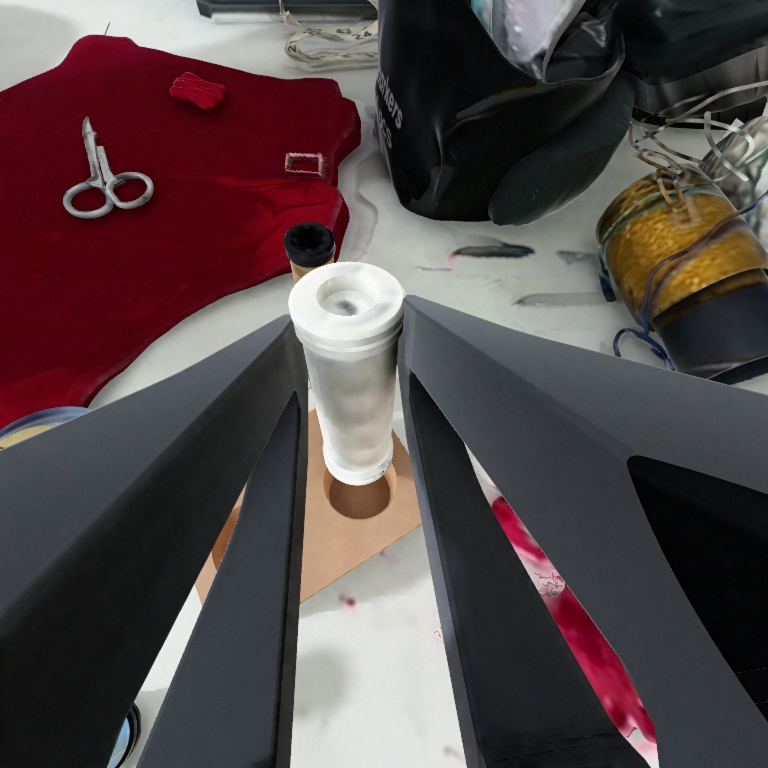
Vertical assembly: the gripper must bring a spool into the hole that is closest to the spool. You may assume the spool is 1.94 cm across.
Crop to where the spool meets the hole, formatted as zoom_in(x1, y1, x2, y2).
zoom_in(180, 230, 540, 590)
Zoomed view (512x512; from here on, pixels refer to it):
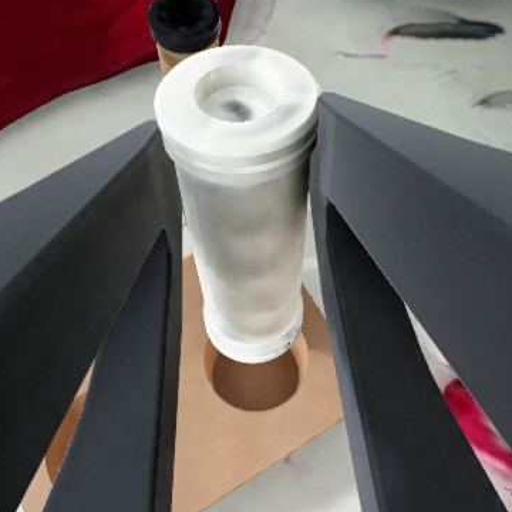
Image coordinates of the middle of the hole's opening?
(256, 356)
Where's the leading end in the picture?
(254, 318)
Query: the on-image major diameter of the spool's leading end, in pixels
97
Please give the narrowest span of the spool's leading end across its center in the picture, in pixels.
87
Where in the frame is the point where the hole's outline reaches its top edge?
(257, 305)
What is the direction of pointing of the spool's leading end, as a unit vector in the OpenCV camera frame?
[-0.02, 0.61, 0.79]
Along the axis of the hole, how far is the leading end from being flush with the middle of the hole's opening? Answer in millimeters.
Unclear when looking along the axis: about 8 to 21 mm. A look from the side would help.
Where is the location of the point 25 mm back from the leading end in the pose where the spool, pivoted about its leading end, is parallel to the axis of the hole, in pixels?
(254, 277)
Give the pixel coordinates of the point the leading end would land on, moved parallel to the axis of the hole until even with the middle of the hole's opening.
(254, 333)
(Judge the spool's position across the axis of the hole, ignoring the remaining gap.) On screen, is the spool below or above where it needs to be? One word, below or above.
above
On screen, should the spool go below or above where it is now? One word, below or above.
below
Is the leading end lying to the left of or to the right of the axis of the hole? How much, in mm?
0.7 mm left
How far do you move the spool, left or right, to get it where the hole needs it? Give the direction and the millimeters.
0.7 mm right
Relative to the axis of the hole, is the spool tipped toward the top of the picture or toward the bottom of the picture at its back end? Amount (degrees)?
12 deg up
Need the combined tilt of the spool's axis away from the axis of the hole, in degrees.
12
